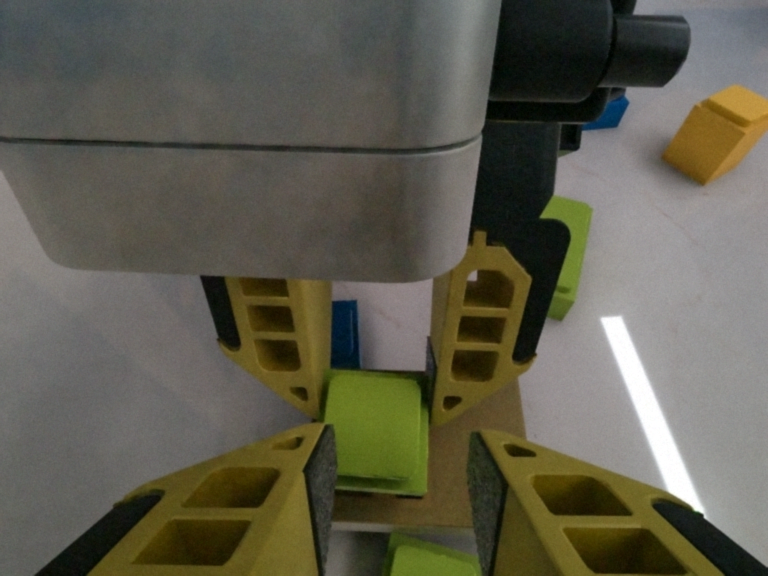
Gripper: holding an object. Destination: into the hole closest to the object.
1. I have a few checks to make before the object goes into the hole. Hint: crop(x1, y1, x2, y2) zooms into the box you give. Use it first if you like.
crop(260, 350, 470, 560)
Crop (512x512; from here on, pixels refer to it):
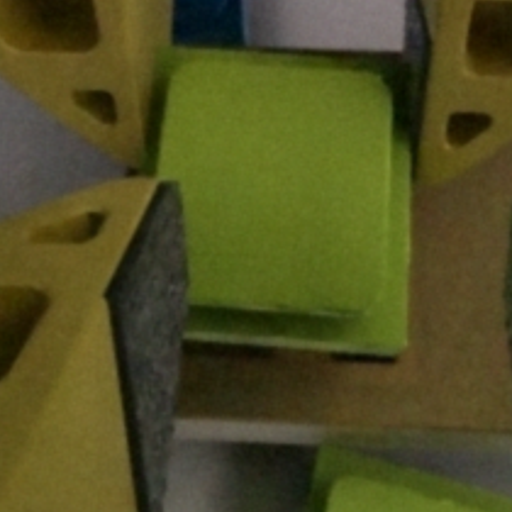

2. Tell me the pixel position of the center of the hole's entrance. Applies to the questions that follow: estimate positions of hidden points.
(282, 231)

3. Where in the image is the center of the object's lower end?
(278, 213)

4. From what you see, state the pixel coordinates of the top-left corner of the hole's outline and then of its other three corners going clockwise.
(180, 115), (396, 123), (398, 364), (154, 353)

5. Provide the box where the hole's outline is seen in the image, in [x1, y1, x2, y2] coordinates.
[154, 115, 398, 364]

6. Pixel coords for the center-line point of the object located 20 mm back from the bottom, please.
(273, 184)

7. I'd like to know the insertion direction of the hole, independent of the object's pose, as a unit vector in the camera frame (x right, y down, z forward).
[0.02, 0.56, 0.83]

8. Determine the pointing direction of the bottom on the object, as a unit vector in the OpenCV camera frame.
[0.01, 0.48, 0.88]

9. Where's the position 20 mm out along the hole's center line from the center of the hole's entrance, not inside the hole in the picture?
(276, 192)

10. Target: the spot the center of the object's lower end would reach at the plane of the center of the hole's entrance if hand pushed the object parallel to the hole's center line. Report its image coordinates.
(281, 231)

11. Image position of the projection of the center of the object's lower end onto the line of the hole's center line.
(279, 213)

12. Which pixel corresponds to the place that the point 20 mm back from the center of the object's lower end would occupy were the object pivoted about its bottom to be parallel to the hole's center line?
(271, 168)

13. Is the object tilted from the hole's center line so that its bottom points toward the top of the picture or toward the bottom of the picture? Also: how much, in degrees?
up, 5°

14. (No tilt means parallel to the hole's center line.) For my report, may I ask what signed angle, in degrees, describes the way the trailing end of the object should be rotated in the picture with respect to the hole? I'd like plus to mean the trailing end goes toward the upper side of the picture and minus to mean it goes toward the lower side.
+5°

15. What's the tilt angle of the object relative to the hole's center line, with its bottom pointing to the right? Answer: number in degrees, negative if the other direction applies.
-1

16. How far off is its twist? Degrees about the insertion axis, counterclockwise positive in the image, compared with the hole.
-2

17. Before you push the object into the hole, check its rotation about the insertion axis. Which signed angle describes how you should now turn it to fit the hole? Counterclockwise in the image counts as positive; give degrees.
+2°

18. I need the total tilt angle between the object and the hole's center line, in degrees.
5°
